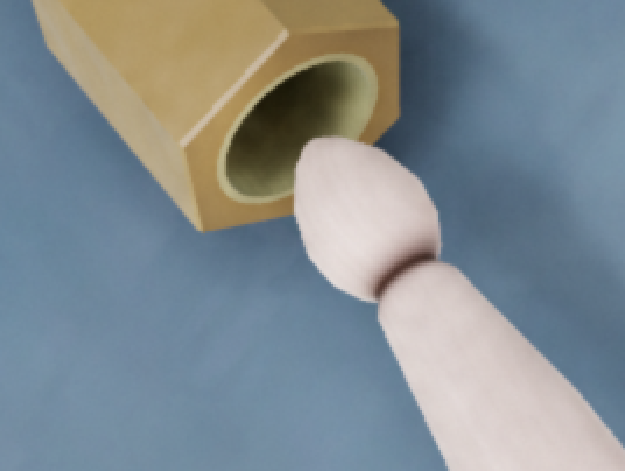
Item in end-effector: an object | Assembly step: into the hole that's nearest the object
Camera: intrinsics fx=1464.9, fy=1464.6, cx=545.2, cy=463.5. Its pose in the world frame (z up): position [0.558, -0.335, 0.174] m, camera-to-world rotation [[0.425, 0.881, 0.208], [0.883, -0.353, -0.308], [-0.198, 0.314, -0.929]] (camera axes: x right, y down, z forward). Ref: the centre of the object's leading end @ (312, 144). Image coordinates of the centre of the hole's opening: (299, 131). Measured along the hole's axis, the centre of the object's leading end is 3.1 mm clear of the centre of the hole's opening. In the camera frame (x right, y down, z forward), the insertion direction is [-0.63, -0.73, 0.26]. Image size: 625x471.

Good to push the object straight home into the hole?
Not yet. Tilt the object's rear end 5° to the right and 4° away from the viewer, pivoting on its leading end. Then push it straight in.

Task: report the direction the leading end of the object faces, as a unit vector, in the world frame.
[-0.84, -0.32, -0.44]

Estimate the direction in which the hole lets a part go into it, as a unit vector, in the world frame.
[-0.86, -0.38, -0.35]

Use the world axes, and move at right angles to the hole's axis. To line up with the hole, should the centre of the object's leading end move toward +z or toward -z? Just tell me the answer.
-z

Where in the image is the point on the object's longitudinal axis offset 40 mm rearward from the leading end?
(522, 436)

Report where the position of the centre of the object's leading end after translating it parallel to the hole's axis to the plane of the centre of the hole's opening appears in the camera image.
(294, 124)

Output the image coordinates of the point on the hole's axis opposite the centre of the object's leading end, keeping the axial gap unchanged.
(316, 150)
